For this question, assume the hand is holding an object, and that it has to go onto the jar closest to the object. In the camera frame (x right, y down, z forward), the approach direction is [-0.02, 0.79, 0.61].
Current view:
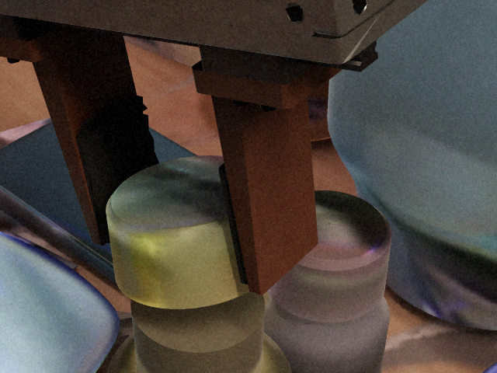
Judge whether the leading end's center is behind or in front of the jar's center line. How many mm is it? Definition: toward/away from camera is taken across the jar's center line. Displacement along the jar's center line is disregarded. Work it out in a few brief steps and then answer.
Leading end at (197, 261), jar at (198, 302)
Gap along the axis ≈ 7.8 mm
Pushed straight on, it lands at (198, 282)
Its miss has a component of 20.6 px away from the viewer
Scale that way ≈ 2.42 px/mm
Offset = 20.6 / 2.42 = 8.5 mm
So: Behind, 8.5 mm
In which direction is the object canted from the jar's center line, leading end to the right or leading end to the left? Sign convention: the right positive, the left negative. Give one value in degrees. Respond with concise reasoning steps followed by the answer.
Leading end at (197, 261)
20 mm back along its center line: (188, 199)
If it were straight, that would be at (196, 206)
The difference has a component of 8.5 px to the left
At about 3.66 px/mm, that's 8.5 / 3.66 = 2.3 mm
Its top leans asin(2.3 / 20) = 7° that way, so its leading end points to the right
So: 7
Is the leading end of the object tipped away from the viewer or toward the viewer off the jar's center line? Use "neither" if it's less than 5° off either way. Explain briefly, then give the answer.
Leading end at (197, 261)
20 mm back along its center line: (188, 199)
If it were straight, that would be at (196, 206)
The difference has a component of 9.1 px away from the viewer
At about 2.29 px/mm, that's 9.1 / 2.29 = 4.0 mm
Its top leans asin(4.0 / 20) = 12° that way, so its leading end points toward the viewer
So: Toward
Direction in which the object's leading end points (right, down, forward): [0.11, 0.89, 0.44]
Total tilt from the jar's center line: 13°
